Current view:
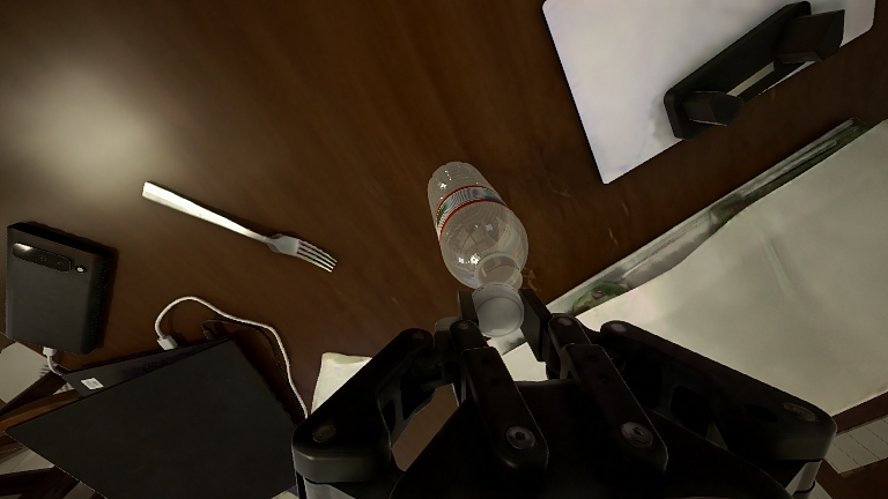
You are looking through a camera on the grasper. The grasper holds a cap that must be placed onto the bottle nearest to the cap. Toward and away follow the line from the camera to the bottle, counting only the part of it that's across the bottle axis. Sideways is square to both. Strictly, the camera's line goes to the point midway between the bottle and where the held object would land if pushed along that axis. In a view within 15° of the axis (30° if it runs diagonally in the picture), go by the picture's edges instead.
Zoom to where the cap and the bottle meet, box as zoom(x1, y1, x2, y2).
zoom(420, 210, 560, 350)
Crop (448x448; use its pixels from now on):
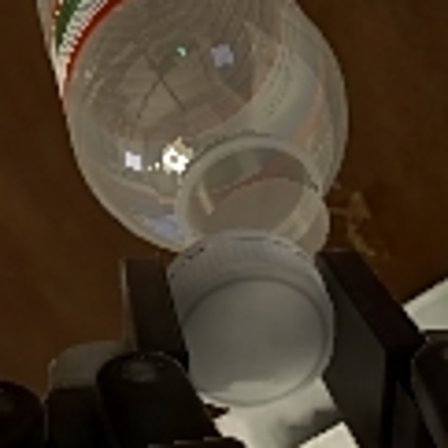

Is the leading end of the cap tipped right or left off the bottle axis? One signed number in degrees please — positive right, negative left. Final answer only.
1.8

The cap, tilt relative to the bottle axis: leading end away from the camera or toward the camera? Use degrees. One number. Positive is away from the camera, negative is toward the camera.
9.0

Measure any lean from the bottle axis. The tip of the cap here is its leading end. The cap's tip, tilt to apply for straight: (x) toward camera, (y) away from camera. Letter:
x

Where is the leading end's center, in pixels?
(238, 303)

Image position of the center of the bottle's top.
(265, 234)

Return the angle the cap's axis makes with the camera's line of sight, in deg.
33.0

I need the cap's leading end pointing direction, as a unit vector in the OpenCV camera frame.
[-0.03, -0.36, 0.93]

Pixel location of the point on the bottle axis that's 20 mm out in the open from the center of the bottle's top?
(299, 301)

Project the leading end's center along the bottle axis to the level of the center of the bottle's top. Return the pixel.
(212, 239)

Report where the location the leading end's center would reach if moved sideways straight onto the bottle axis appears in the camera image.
(297, 297)

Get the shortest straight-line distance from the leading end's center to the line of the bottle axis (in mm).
10.2
